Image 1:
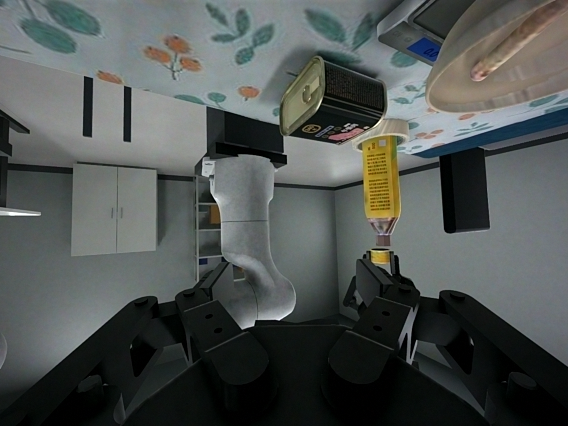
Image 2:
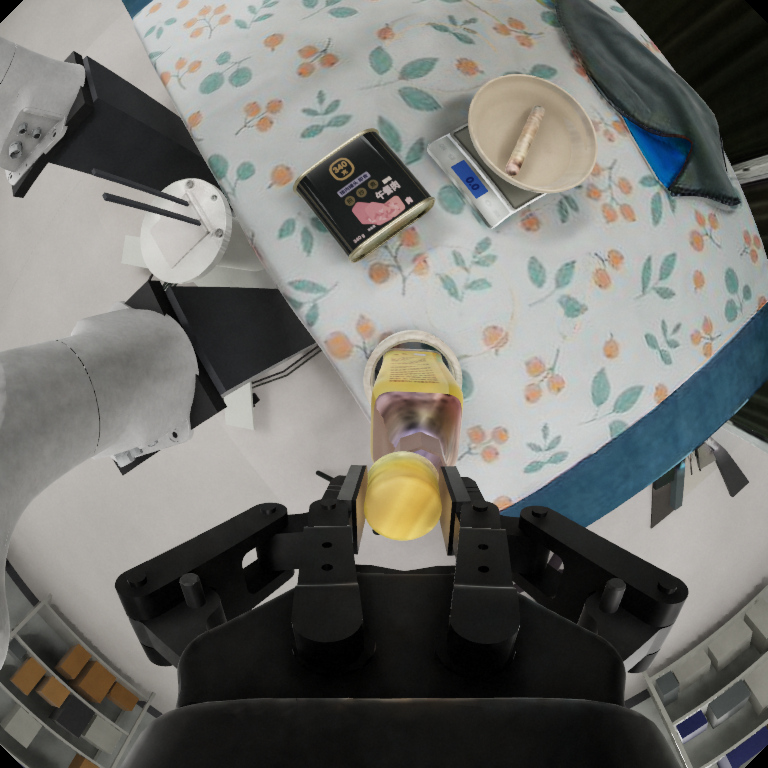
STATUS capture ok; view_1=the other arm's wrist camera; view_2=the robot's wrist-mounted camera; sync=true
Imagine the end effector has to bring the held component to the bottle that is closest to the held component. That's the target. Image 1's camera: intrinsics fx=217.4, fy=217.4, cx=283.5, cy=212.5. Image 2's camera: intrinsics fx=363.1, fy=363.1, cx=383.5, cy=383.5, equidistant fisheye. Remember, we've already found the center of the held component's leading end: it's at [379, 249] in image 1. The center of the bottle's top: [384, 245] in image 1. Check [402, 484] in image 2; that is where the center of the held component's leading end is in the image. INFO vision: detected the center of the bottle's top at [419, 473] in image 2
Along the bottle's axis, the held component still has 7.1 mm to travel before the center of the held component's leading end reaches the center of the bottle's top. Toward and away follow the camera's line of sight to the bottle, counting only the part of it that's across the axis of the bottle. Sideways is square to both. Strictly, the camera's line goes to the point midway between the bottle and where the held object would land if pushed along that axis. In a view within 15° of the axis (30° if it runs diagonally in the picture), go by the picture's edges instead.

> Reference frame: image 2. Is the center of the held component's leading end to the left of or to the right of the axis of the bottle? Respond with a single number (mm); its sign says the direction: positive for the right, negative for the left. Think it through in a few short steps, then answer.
Leading end at [402, 484], bottle at [419, 473]
Gap along the axis ≈ 7.1 mm
Pushed straight on, it lands at [403, 476]
Its miss has a component of 17.0 px to the left
Scale that way ≈ 2.19 px/mm
Offset = 17.0 / 2.19 = 7.8 mm
Answer: -7.8
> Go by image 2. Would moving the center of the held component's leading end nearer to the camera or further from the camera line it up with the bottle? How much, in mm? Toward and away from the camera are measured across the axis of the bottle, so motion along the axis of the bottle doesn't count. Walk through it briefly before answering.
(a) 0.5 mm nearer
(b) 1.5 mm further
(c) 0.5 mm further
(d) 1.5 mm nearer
Image 2: leading end at [402, 484], bottle at [419, 473]
Image 1: leading end at [379, 249], bottle at [384, 245]
Let g be the gap along the axis, d the offset away from image 2's camera, and s the offset to the right in image 2
s ≈ -7.8 mm
In image 2 it looks 4.3 mm out along the axis: 0.46 g + 0.89 d + 0.04 s = 4.3
In image 1 it looks 6.8 mm out along the axis: 1.0 g - 0.1 d + 0.01 s = 6.8
Solving: g = 7.0 mm, d = 1.5 mm
Answer: d
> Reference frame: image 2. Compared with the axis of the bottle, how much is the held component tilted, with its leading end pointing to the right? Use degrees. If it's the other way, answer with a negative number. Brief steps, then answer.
Leading end at [402, 484]
20 mm back along its center line: [402, 509]
If it were straight, that would be at [402, 508]
The difference has a component of 0.4 px to the right
At about 2.55 px/mm, that's 0.4 / 2.55 = 0.2 mm
Its rear end leans asin(0.2 / 20) = 1° that way, so its leading end points to the left
Answer: -1
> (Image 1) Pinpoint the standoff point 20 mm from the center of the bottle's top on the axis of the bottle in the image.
[384, 257]
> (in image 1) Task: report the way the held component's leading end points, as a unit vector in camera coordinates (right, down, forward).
[-0.04, -1.00, 0.04]
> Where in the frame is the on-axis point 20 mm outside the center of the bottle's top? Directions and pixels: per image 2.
[421, 495]
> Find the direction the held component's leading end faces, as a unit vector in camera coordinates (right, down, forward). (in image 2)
[0.04, -0.25, 0.97]
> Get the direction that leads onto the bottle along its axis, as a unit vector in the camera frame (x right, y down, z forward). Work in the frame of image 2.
[0.05, -0.23, 0.97]
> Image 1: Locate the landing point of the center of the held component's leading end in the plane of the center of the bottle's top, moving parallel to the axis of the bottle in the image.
[379, 245]
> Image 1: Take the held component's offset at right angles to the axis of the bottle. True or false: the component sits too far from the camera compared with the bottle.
True
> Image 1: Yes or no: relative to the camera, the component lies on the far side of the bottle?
Yes
